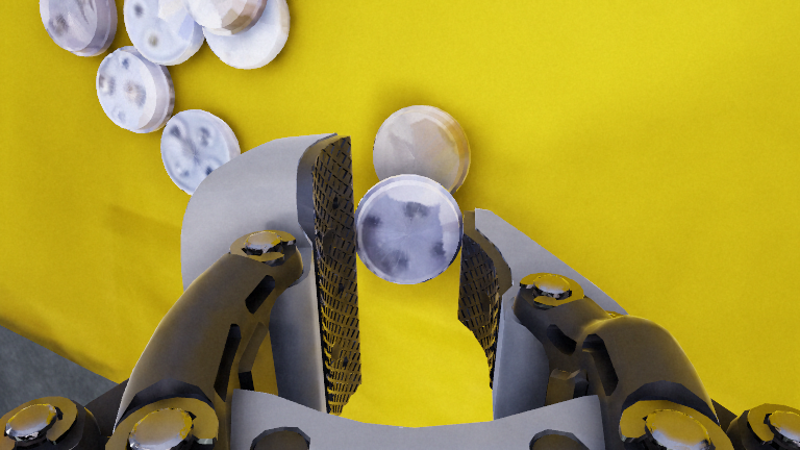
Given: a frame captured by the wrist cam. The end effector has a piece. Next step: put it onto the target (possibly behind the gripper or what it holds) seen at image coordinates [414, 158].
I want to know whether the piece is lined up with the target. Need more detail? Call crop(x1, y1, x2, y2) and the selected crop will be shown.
crop(300, 80, 590, 370)
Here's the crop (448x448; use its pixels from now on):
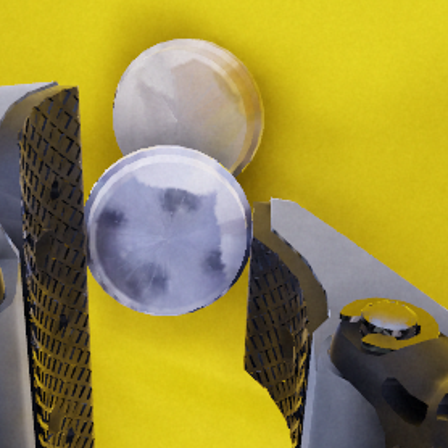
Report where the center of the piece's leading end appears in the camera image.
(166, 229)
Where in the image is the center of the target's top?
(177, 121)
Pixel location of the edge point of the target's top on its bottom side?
(176, 191)
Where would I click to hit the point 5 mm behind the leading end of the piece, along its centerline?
(167, 237)
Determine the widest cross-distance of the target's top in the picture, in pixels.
143
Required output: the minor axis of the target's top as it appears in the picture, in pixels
131
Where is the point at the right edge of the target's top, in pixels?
(247, 126)
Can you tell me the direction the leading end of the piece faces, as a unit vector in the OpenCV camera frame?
[-0.02, -0.23, 0.97]
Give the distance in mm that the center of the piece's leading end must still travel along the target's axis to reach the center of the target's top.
13.1 mm
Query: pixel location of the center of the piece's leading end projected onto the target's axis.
(148, 135)
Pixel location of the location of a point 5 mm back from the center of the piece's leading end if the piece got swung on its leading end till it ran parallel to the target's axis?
(154, 238)
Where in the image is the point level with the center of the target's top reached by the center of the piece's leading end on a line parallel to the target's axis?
(193, 208)
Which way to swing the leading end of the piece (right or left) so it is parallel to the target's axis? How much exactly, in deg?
22° right
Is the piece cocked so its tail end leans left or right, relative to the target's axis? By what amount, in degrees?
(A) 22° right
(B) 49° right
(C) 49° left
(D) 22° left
A
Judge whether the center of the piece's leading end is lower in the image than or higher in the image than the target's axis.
lower
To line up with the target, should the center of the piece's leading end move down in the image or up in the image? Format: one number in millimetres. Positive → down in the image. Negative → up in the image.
-14.3
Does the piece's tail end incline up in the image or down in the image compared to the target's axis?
up
